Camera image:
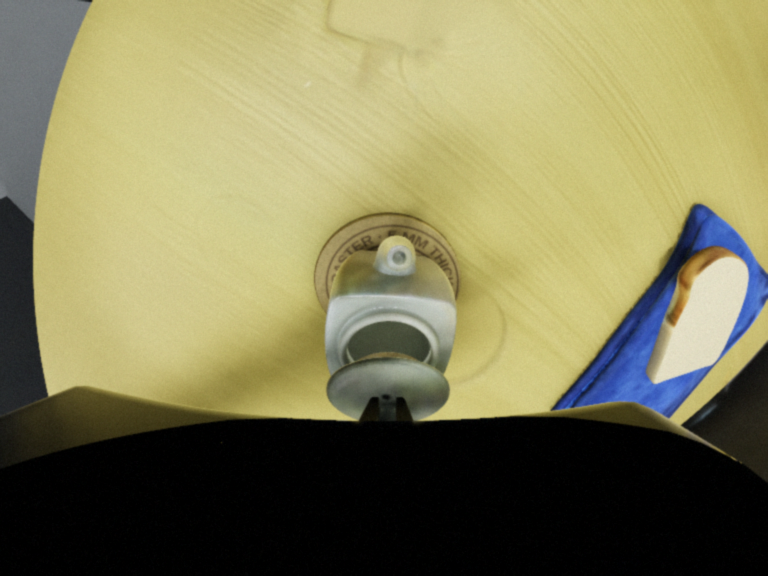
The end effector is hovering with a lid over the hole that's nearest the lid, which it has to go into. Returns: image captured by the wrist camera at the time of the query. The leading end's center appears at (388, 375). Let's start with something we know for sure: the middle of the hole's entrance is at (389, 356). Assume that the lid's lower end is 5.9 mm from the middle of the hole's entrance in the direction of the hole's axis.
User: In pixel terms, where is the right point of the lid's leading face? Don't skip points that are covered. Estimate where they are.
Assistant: (427, 375)
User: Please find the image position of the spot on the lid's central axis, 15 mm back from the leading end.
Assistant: (387, 402)
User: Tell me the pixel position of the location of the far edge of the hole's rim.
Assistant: (388, 386)
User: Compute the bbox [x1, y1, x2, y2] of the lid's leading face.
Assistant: [349, 351, 427, 395]
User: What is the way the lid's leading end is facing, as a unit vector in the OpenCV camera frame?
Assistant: [0.02, -0.66, 0.75]
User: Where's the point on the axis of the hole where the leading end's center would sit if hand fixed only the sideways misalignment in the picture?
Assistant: (389, 365)
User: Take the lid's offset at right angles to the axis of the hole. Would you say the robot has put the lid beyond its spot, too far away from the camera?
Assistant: Yes
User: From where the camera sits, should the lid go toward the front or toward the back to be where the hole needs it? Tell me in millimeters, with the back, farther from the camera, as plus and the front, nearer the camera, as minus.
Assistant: -6.6 mm
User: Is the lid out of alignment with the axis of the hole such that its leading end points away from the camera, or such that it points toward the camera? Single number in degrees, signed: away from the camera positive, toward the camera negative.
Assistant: -10
